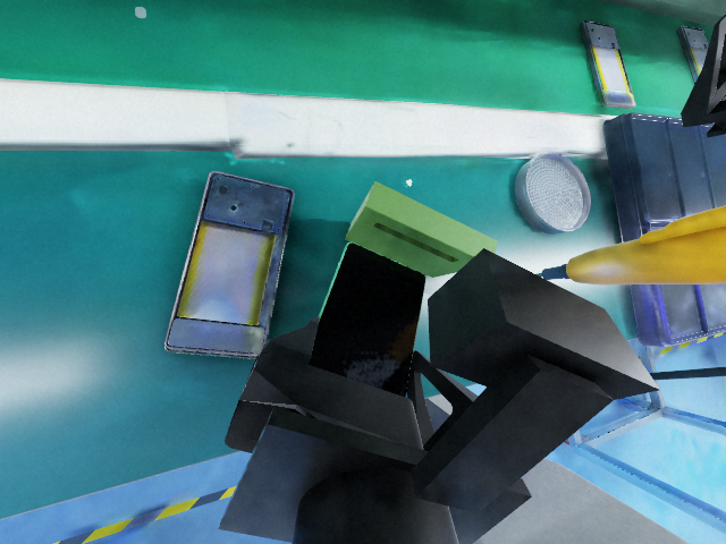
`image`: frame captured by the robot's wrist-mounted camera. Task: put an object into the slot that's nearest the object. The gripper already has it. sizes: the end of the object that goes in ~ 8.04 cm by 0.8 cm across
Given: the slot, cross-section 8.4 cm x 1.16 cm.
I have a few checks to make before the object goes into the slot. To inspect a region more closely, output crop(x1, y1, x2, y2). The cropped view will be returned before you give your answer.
crop(280, 180, 520, 420)
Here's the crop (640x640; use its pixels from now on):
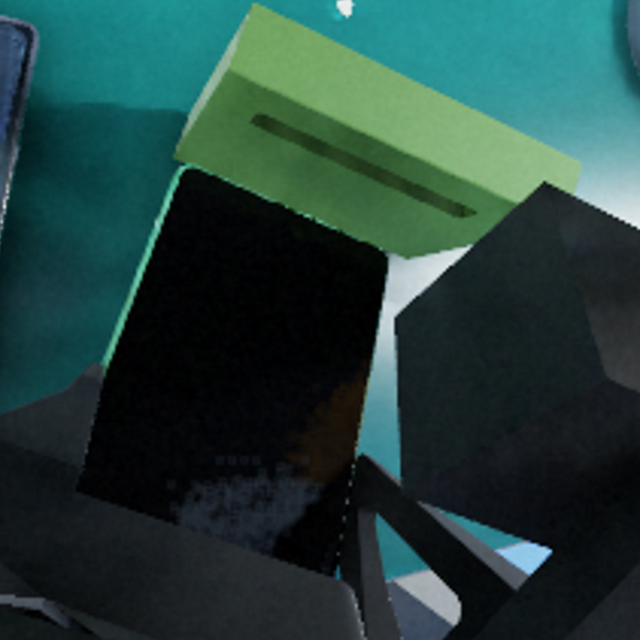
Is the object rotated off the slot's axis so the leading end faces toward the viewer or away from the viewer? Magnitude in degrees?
Away, 15°
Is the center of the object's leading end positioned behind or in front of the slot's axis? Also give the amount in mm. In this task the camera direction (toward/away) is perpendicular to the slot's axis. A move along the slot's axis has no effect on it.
Unclear from this view: probably between 4.0 mm in front and 7.0 mm behind. I'd look again from closer, or from another side.
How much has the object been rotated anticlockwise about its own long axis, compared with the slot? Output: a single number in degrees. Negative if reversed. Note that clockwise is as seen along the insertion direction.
-1
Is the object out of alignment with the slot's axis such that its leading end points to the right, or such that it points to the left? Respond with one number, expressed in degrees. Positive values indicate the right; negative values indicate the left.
-4
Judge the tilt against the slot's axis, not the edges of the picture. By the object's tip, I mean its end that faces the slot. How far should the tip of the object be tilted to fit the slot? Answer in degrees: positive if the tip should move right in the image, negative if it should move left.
+4°
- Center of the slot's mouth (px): (365, 168)
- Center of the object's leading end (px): (286, 210)
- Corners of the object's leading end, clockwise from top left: (187, 159), (388, 249), (376, 256), (181, 170)
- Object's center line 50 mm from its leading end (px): (250, 344)
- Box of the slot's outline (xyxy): [248, 111, 480, 219]
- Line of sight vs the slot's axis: 67°
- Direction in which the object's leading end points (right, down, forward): [0.27, -0.85, 0.46]
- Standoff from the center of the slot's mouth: 21.4 mm
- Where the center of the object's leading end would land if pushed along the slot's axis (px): (306, 155)
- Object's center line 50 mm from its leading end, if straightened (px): (237, 348)
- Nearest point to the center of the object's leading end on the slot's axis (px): (346, 225)
